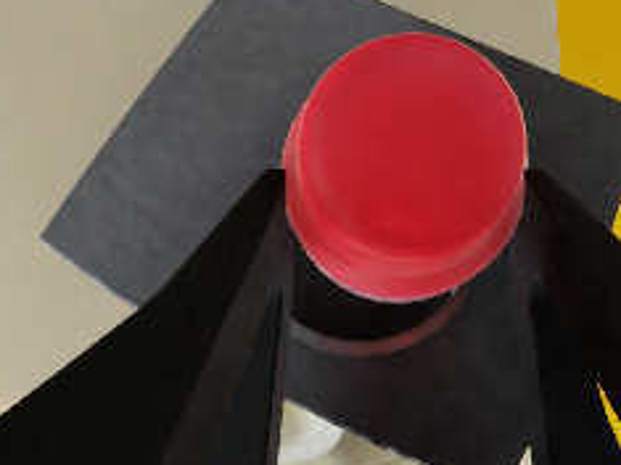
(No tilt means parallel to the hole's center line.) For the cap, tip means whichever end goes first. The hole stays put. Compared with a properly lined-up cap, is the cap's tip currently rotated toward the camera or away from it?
The tip is rotated 7.9° away from the camera.
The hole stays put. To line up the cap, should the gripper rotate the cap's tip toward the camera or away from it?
Rotate the tip 7.9° toward the camera.
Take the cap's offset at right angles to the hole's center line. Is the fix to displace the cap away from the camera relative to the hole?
No
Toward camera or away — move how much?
5.3 mm toward the camera.
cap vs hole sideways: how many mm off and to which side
5.6 mm, right
